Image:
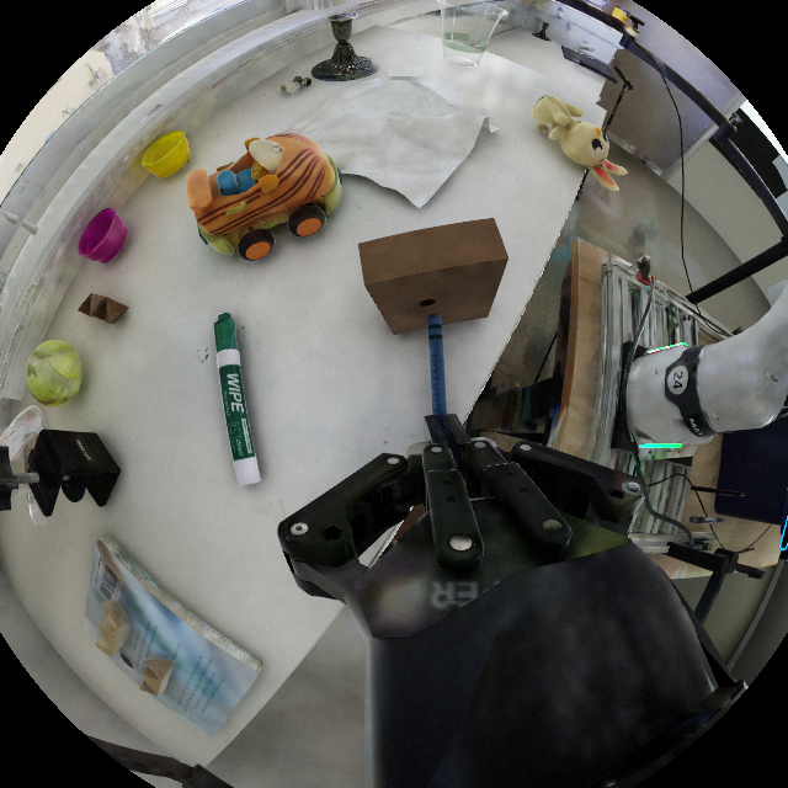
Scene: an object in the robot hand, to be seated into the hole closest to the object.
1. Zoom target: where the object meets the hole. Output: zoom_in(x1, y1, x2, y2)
zoom_in(350, 260, 480, 390)
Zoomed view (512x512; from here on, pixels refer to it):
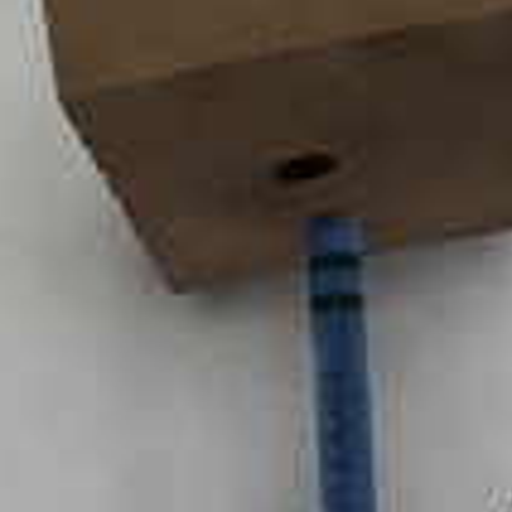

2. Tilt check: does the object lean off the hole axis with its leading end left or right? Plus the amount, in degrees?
Right, 8 degrees

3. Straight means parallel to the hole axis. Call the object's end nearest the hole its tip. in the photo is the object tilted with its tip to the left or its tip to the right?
right

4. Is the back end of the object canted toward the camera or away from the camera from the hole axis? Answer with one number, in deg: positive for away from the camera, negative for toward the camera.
3

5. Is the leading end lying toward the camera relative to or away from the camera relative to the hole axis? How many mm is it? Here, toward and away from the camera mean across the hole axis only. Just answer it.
Away, 7.8 mm

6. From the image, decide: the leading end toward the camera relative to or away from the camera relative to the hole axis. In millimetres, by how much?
Away, 7.8 mm

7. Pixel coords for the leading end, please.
(331,217)

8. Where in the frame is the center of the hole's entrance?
(305,168)

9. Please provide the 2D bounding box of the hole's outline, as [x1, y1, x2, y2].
[272, 154, 337, 182]

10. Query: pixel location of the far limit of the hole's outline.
(307,180)

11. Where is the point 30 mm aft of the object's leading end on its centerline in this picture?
(344,424)

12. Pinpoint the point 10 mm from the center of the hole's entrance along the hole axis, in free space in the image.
(319,234)

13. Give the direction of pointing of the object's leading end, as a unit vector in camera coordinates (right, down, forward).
[-0.04, -1.00, 0.04]

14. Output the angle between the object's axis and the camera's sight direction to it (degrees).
74 degrees

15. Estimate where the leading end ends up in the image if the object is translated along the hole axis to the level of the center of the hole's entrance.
(324,185)

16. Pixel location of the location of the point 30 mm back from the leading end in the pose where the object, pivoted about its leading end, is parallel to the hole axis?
(373,419)
